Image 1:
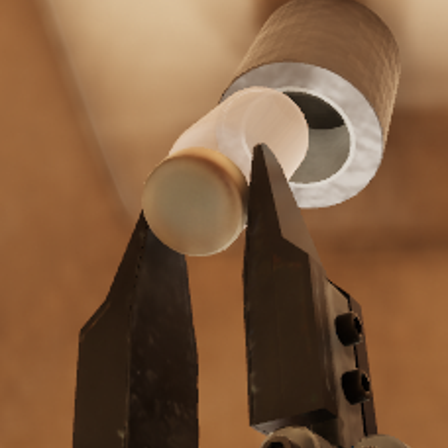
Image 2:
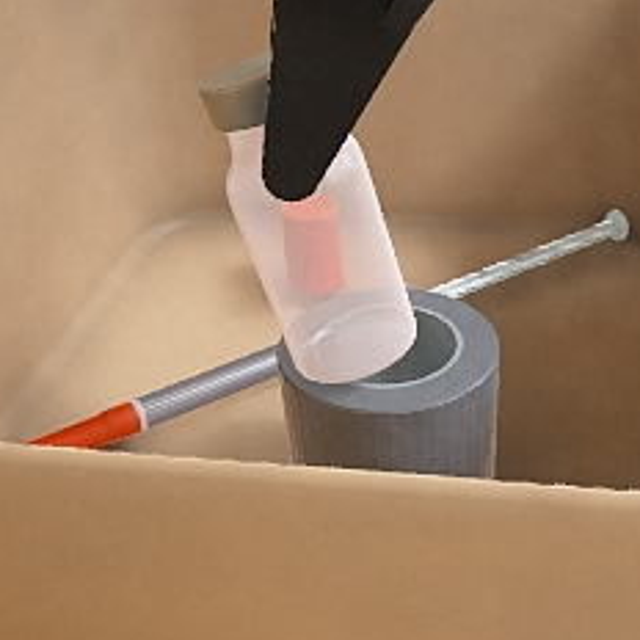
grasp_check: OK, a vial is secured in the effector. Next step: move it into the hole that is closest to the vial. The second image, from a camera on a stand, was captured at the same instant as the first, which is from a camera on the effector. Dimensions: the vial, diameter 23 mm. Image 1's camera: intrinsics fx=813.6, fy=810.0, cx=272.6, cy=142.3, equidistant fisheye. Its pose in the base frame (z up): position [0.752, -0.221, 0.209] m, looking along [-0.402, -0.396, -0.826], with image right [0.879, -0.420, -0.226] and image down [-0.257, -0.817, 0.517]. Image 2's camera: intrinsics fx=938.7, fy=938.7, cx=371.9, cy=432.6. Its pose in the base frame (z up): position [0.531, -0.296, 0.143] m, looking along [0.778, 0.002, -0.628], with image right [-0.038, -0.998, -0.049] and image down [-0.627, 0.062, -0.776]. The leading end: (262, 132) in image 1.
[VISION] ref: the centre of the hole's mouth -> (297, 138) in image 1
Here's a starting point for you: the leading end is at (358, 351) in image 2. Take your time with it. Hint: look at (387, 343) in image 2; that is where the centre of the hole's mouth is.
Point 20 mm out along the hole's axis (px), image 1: (278, 185)
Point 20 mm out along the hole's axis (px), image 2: (382, 248)
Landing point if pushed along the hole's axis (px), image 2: (358, 363)
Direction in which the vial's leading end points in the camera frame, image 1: [0.24, -0.28, 0.93]
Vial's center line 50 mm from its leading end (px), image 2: (259, 76)
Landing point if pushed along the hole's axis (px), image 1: (265, 126)
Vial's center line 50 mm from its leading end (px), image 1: (193, 204)
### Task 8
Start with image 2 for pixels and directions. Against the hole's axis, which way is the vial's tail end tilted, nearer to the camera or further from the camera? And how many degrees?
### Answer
Further, 5 deg
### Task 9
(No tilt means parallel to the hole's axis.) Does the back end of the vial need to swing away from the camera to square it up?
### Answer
No
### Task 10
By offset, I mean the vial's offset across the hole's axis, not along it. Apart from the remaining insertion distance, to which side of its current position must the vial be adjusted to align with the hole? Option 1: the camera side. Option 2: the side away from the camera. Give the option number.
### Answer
2
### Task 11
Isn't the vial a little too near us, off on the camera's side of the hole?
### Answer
Yes
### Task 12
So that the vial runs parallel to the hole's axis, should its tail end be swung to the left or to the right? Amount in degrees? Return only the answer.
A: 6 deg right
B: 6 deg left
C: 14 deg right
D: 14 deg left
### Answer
C
